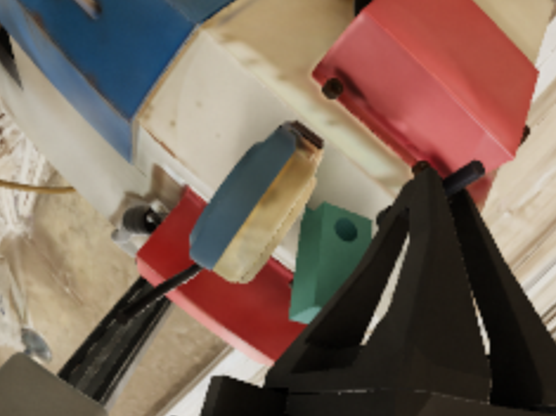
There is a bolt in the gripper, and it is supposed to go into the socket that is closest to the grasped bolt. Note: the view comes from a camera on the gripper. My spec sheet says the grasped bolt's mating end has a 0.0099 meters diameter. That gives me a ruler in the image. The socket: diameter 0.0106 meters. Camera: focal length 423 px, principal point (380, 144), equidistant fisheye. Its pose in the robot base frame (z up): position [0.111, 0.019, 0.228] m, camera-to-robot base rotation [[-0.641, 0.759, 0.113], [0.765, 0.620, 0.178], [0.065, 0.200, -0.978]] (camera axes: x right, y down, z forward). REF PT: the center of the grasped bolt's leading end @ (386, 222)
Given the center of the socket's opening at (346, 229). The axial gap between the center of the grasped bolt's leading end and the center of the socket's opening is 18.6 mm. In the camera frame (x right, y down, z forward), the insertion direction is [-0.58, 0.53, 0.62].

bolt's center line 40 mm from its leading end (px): (460, 178)
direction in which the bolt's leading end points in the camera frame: [-0.56, 0.47, 0.69]
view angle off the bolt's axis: 41.2°
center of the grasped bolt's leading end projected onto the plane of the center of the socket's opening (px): (359, 241)
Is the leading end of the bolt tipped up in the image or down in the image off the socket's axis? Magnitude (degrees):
up, 3.1°
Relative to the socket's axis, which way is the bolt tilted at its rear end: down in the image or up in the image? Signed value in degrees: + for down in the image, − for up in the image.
3.1
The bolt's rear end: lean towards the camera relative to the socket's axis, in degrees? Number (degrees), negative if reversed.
4.6
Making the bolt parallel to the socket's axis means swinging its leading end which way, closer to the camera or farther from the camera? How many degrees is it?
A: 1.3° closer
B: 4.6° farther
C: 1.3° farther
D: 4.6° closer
D
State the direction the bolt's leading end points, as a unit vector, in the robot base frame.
[0.79, -0.02, -0.61]
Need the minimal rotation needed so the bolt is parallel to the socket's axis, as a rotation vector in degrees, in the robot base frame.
[1, -5, 1]
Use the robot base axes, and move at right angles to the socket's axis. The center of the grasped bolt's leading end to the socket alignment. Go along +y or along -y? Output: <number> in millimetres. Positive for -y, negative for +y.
7.2
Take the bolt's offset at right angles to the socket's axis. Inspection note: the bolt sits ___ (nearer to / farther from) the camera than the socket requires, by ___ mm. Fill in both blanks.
Farther from, 2.1 mm
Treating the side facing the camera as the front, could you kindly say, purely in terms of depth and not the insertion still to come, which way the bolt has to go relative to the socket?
Toward the front
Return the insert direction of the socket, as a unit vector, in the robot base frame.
[0.84, 0.00, -0.54]
